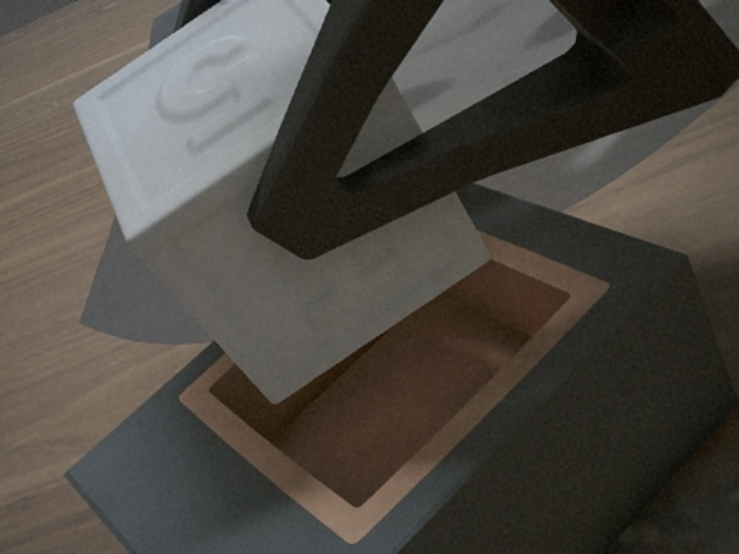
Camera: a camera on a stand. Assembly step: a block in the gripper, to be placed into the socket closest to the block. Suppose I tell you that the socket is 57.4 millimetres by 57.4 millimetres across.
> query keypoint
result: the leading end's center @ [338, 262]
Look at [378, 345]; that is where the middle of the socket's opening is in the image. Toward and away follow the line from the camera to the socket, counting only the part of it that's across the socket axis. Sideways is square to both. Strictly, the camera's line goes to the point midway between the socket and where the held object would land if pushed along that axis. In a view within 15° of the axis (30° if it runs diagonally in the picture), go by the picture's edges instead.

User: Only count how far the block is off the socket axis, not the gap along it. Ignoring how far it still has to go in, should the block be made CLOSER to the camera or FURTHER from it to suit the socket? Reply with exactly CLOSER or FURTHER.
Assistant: CLOSER
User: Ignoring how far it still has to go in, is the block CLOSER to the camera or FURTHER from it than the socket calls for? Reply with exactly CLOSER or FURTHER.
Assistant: FURTHER
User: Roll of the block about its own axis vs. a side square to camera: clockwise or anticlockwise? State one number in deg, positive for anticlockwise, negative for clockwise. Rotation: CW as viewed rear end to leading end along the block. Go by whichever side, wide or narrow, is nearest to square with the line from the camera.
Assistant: -2
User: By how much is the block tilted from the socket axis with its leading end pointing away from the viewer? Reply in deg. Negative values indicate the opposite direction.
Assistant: 8
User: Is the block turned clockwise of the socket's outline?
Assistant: Yes.
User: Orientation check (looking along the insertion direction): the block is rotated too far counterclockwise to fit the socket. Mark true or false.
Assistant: False
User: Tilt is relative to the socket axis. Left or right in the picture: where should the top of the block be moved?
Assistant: Right
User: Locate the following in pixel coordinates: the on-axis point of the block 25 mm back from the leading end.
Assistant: [281, 182]
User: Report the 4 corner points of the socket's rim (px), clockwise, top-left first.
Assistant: [204, 390], [394, 219], [575, 294], [357, 512]
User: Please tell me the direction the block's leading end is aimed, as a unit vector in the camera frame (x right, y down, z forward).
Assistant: [0.42, 0.61, 0.68]
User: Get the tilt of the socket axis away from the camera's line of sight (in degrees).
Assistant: 52
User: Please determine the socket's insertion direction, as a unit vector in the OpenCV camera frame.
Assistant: [0.42, 0.71, 0.57]
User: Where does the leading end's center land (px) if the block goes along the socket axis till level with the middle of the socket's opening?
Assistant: [356, 292]
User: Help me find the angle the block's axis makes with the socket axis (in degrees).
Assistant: 8
